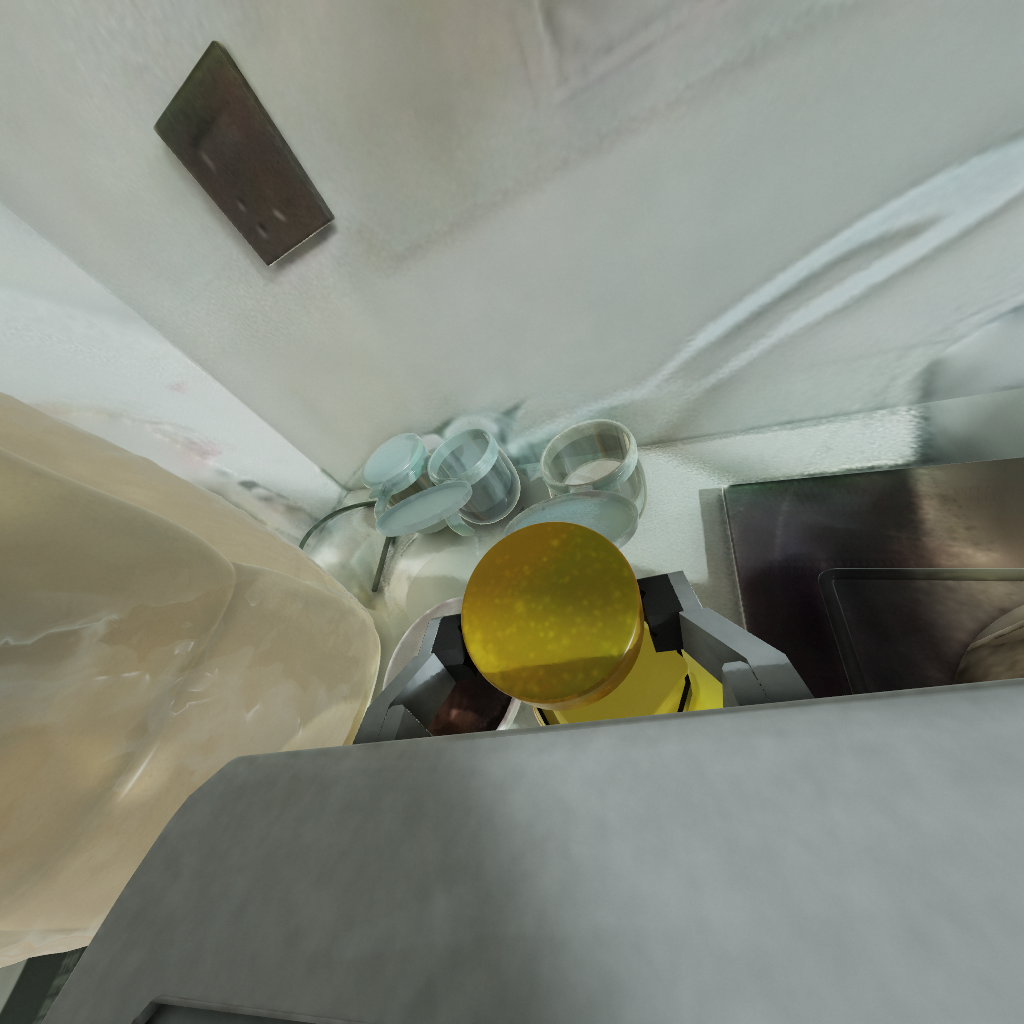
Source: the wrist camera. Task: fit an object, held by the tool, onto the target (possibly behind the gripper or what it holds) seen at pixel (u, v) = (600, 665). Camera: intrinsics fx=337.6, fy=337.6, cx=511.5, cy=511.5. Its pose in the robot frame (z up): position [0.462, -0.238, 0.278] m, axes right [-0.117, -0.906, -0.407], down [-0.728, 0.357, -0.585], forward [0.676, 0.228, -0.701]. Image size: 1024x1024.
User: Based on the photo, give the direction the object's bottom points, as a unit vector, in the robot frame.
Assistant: [0.09, 0.07, -0.99]

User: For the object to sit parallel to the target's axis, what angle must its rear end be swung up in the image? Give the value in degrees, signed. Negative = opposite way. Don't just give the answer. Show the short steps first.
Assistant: Bottom at [556, 616]
20 mm back along its center line: [542, 598]
If it were straight, that would be at [537, 594]
The difference has a component of 4.3 px down in the image
At about 2.77 px/mm, that's 4.3 / 2.77 = 1.6 mm
Its rear end leans asin(1.6 / 20) = 5° that way, so its bottom points up in the image
So: 5

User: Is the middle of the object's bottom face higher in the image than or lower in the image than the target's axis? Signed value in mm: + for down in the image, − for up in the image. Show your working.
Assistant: Bottom at [556, 616], target at [600, 665]
Gap along the axis ≈ 7.5 mm
Pushed straight on, it lands at [562, 623]
Its miss has a component of 47.3 px up in the image
Scale that way ≈ 2.75 px/mm
Offset = 47.3 / 2.75 = 17.2 mm
So: -17.2

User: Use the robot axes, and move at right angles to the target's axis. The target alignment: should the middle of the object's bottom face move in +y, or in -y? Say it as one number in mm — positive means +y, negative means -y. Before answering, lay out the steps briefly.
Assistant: Move right ≈ 12.0 mm, along [-0.13, -0.99, 0.00]
Move down in the image ≈ 17.2 mm, along [-0.99, 0.13, 0.00]
y: 12.0 × -0.99 + 17.2 × 0.13 = -9.6 mm
So: -9.6

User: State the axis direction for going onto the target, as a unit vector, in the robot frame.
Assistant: [0.00, 0.00, -1.00]

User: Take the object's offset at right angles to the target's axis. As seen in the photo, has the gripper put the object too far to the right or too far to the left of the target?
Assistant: It has put it too far to the left.

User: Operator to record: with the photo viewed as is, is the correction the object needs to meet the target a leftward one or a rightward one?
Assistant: Rightward

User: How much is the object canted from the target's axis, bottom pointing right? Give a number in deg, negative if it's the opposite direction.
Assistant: -4

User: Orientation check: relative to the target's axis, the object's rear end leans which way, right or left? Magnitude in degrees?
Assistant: Right, 4 degrees

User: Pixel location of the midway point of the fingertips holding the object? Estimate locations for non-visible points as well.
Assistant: [551, 605]

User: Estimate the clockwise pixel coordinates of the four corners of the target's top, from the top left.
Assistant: [595, 586], [695, 665], [606, 773], [521, 666]

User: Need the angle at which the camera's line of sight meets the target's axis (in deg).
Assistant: 18 degrees

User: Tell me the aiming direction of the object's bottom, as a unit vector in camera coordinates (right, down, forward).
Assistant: [0.34, 0.54, 0.77]
